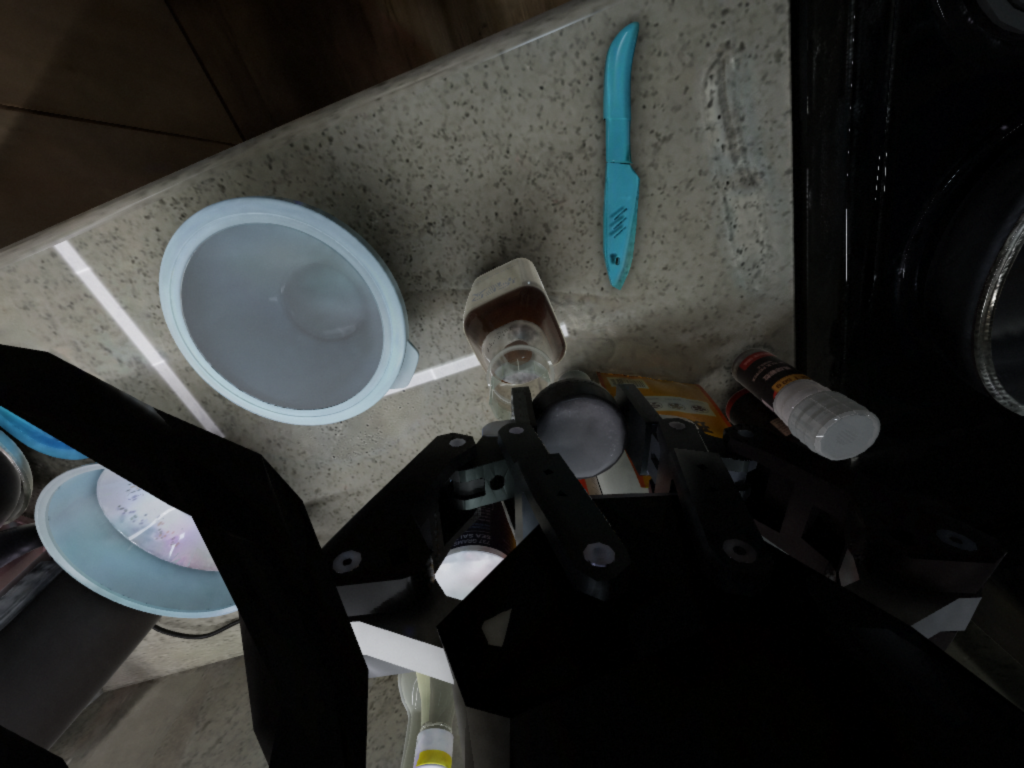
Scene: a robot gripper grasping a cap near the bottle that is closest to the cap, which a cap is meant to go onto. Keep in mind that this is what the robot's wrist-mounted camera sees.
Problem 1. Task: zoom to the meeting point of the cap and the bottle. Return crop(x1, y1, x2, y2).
crop(460, 260, 690, 490)
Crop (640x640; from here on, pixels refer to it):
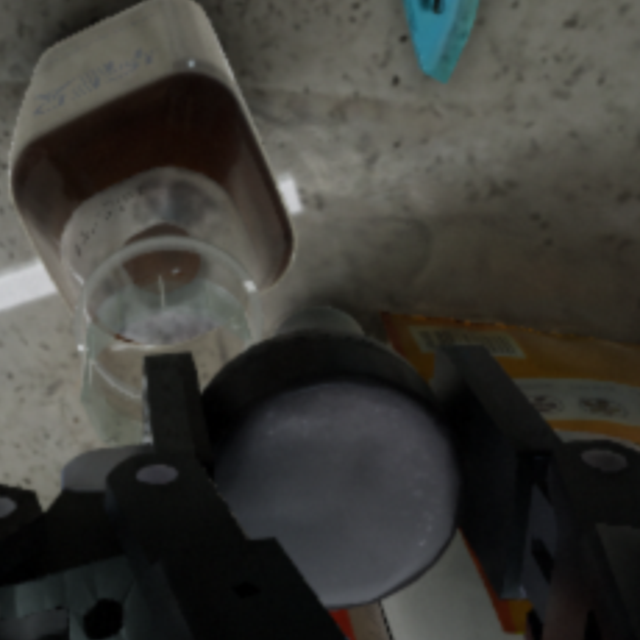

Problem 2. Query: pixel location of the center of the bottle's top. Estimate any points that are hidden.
(173, 389)

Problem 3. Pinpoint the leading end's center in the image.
(312, 445)

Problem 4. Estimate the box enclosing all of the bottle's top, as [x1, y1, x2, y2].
[81, 305, 267, 468]

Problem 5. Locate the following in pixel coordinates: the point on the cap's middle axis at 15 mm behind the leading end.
(330, 491)

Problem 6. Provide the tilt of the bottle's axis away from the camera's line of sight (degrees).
29°

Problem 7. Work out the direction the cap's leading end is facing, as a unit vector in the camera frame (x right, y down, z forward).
[-0.03, -0.35, 0.94]

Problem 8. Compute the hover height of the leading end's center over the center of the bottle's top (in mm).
31 mm

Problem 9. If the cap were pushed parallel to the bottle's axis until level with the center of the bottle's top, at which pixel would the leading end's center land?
(283, 354)

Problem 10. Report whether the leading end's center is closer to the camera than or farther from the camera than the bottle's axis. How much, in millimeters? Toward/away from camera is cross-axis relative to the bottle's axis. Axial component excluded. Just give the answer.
closer, 3 mm

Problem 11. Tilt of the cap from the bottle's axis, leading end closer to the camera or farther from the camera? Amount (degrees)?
farther, 6°
